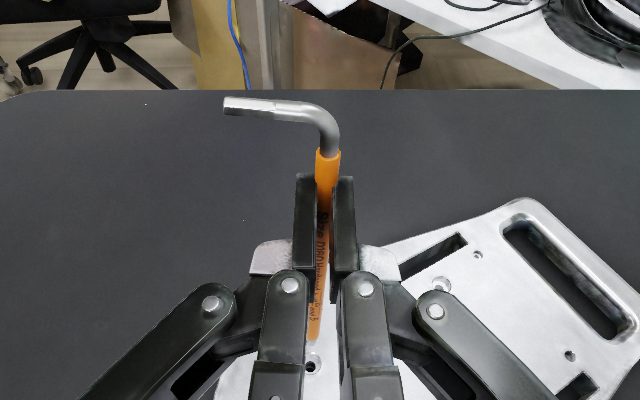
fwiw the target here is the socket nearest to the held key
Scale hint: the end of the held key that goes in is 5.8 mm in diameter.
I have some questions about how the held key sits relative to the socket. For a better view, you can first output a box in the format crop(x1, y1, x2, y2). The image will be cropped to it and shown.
crop(270, 300, 370, 400)
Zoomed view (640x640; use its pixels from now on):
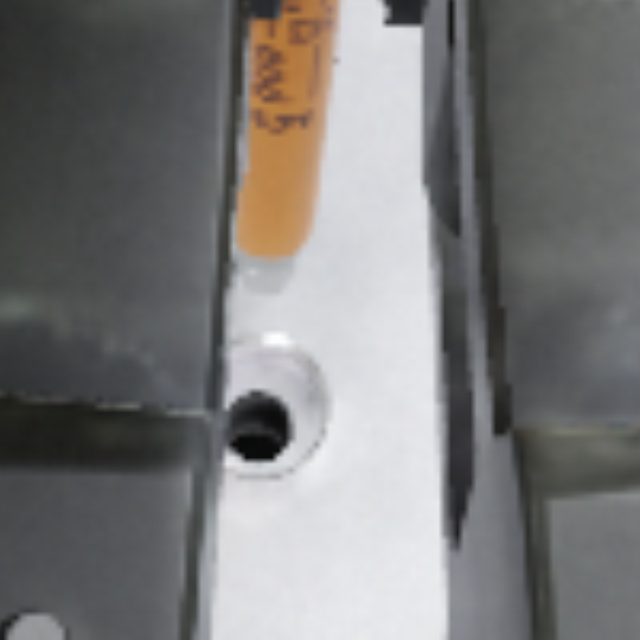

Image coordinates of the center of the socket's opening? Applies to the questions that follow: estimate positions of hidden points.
[259, 405]

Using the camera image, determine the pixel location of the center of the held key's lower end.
[265, 273]

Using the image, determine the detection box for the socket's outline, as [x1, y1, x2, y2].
[194, 340, 324, 473]

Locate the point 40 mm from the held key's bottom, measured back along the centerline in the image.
[283, 50]

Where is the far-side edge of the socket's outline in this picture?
[264, 339]

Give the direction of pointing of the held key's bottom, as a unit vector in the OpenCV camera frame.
[-0.05, 0.66, 0.75]

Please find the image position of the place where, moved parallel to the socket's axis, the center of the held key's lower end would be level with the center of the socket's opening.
[259, 350]

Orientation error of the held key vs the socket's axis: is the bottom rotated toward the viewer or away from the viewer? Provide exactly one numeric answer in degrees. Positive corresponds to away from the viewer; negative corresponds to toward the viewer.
-5

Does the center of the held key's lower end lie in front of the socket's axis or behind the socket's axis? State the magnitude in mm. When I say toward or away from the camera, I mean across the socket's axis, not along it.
behind, 5.0 mm

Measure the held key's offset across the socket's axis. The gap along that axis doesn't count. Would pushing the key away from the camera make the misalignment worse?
Yes

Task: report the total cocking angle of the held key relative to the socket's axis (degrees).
5°

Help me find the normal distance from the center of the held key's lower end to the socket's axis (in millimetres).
5.0 mm
